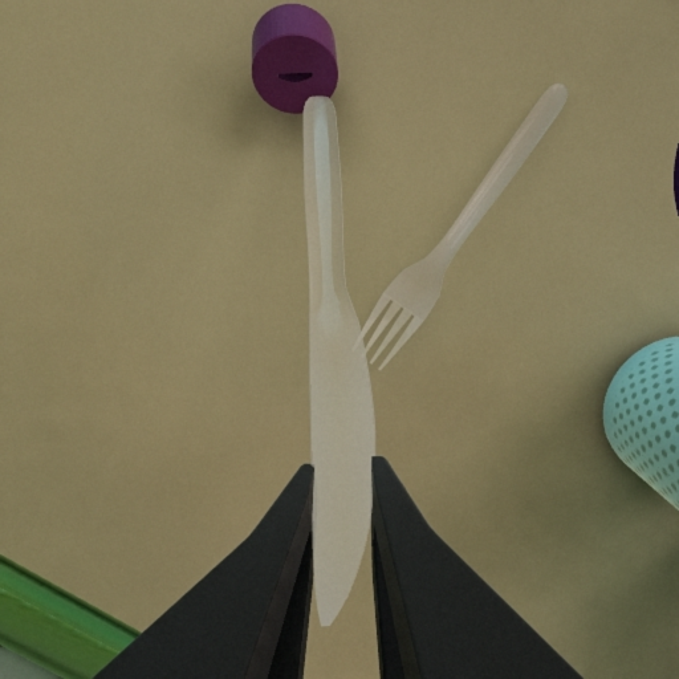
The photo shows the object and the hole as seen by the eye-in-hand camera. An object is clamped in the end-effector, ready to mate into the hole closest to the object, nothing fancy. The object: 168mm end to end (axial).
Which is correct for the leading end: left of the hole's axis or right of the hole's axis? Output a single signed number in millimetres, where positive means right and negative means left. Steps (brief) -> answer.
Leading end at (318, 96), hole at (295, 77)
Gap along the axis ≈ 2.9 mm
Pushed straight in, it lands at (318, 91)
Its miss has a component of 21.8 px right
Scale that way ≈ 2.71 px/mm
Offset = 21.8 / 2.71 = 8.0 mm
Final answer: 8.0
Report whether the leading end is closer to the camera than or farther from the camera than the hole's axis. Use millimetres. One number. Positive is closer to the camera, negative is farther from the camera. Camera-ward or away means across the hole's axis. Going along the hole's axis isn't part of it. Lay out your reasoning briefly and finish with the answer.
Leading end at (318, 96), hole at (295, 77)
Gap along the axis ≈ 2.9 mm
Pushed straight in, it lands at (318, 91)
Its miss has a component of 14.5 px farther from the camera
Scale that way ≈ 2.47 px/mm
Offset = 14.5 / 2.47 = 5.9 mm
Final answer: -5.9
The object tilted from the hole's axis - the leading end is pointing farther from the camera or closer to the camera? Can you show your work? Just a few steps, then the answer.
If it were straight, the object would be seen about 38° from end-on
It's seen about 34° from end-on
Its back end leans 38 - 34 = 4° closer to the camera, so its leading end points farther from the camera
Final answer: farther
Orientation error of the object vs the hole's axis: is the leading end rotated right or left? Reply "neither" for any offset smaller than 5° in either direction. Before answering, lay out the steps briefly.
Leading end at (318, 96)
50 mm back along its center line: (324, 194)
If it were straight, that would be at (326, 203)
The difference has a component of 1.7 px left
At about 3.08 px/mm, that's 1.7 / 3.08 = 0.6 mm
Its back end leans asin(0.6 / 50) = 1° that way, so its leading end points right
Final answer: neither
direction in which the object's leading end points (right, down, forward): [-0.06, -0.88, 0.47]
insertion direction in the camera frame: [-0.07, -0.91, 0.40]
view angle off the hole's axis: 37°
